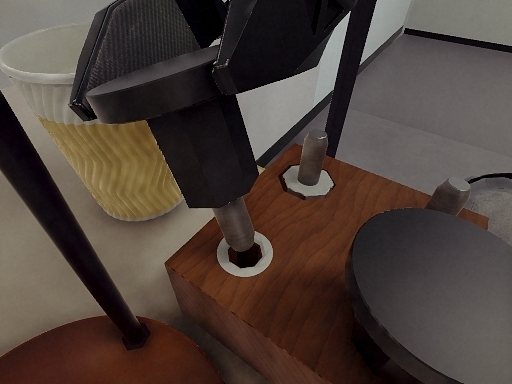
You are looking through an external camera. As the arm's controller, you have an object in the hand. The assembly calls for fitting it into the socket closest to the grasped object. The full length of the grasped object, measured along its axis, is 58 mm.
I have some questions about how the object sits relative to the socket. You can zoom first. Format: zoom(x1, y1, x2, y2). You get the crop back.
zoom(160, 130, 320, 290)
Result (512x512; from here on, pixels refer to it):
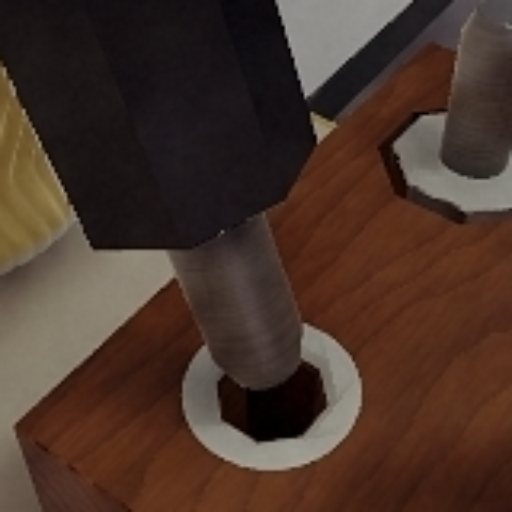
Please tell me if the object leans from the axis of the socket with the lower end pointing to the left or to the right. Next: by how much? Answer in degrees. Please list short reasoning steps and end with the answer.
Lower end at [267, 365]
30 mm back along its center line: [171, 121]
If it were straight, that would be at [266, 147]
The difference has a component of 97.7 px to the left
At about 11.75 px/mm, that's 97.7 / 11.75 = 8.3 mm
Its rear end leans asin(8.3 / 30) = 16° that way, so its lower end points to the right
Answer: 16° right
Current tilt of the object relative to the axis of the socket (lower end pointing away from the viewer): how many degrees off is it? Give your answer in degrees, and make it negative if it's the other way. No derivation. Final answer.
-11
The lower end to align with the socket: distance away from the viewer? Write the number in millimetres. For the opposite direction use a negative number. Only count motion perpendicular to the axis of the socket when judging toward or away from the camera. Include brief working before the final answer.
Lower end at [267, 365], socket at [271, 388]
Gap along the axis ≈ 6.8 mm
Pushed straight in, it lands at [267, 402]
Its miss has a component of 13.5 px toward the viewer
Scale that way ≈ 7.59 px/mm
Offset = 13.5 / 7.59 = 1.8 mm
Answer: 1.8
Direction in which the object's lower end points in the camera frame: [0.26, 0.81, 0.52]
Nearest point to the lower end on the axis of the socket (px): [271, 351]
